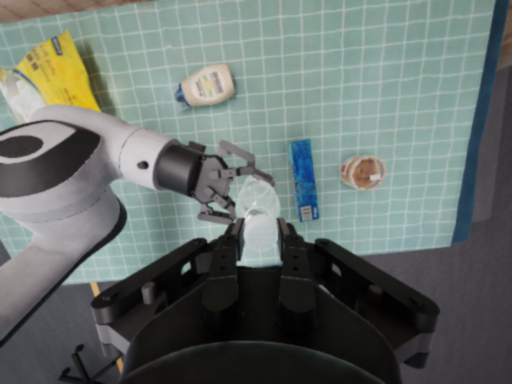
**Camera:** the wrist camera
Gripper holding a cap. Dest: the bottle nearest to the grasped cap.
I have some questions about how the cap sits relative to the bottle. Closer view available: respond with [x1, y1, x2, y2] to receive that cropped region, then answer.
[190, 170, 290, 270]
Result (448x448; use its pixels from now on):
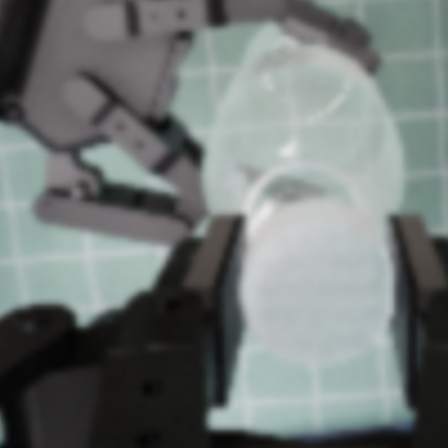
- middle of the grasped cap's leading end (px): (316,266)
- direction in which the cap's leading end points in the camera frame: [0.03, -0.22, 0.98]
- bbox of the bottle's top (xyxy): [247, 188, 361, 294]

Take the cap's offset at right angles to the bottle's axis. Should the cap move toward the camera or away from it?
away
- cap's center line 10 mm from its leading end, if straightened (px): (317,289)
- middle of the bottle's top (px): (304,242)
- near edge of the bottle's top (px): (303,188)
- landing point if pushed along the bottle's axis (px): (315,234)
